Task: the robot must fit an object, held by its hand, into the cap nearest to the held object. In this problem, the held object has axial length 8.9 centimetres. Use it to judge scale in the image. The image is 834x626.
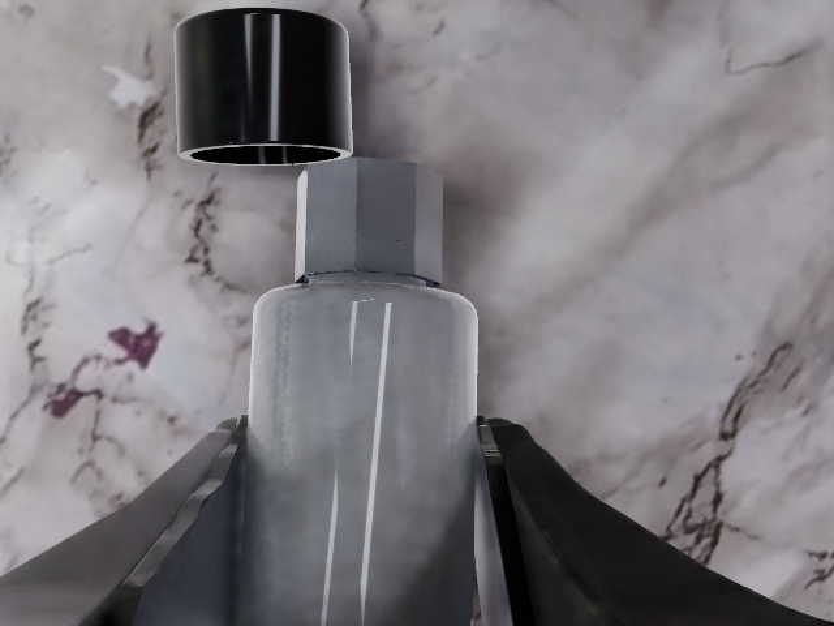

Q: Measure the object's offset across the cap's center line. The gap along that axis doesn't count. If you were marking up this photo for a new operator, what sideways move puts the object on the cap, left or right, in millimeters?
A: Left, 16.2 mm

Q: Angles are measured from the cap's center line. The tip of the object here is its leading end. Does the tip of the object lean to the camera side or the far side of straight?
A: It leans to the far side, by 10°.

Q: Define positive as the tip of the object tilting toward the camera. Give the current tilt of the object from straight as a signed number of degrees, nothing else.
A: -10

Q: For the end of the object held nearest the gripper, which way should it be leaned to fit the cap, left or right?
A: right

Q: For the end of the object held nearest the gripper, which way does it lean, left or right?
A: left

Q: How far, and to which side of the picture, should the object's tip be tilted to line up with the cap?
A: 4° to the left

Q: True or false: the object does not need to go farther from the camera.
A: False
